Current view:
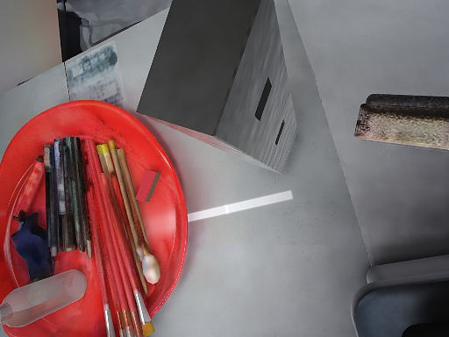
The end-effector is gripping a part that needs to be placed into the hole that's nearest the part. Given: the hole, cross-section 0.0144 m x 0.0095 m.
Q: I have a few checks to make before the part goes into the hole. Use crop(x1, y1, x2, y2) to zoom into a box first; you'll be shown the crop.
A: crop(209, 0, 449, 240)
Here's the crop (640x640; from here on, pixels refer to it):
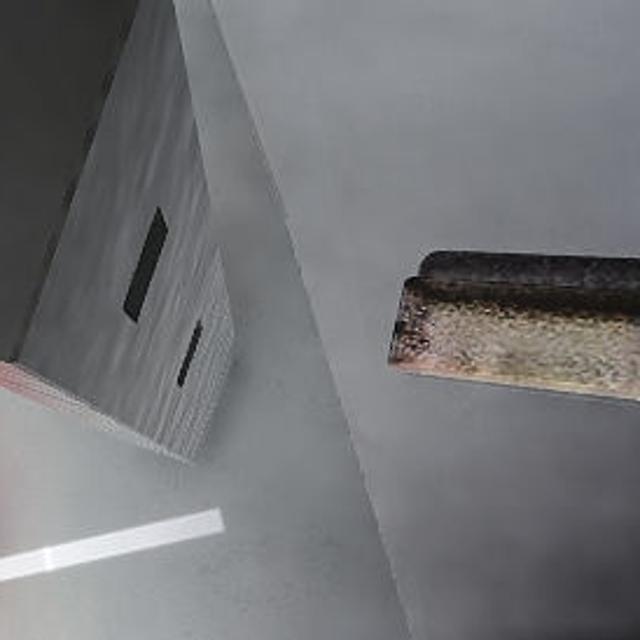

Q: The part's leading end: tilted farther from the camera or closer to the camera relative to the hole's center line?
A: farther

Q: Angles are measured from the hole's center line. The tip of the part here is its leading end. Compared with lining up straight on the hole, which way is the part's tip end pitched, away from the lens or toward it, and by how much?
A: Away from the lens, 7°

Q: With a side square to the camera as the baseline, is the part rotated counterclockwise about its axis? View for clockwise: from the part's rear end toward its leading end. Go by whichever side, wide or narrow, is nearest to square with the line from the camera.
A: no

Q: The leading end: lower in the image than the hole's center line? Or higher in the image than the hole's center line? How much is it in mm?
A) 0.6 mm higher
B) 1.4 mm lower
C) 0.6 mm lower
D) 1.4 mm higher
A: D

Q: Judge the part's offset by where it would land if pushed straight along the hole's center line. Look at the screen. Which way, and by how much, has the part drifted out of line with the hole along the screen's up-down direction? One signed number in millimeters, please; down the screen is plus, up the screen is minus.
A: -1.4 mm

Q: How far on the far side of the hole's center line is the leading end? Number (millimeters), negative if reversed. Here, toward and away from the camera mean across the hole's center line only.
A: -1.6
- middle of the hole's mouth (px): (146, 267)
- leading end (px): (397, 316)
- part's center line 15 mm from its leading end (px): (551, 330)
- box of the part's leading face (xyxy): [386, 256, 409, 369]
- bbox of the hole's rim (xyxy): [122, 202, 168, 326]
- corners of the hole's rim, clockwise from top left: (158, 202), (168, 230), (135, 326), (122, 308)
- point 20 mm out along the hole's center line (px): (294, 304)
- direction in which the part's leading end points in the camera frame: [-0.87, -0.19, 0.46]
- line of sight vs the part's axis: 88°
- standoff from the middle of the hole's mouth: 31.8 mm
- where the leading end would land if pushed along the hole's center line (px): (145, 256)
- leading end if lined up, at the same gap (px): (392, 328)
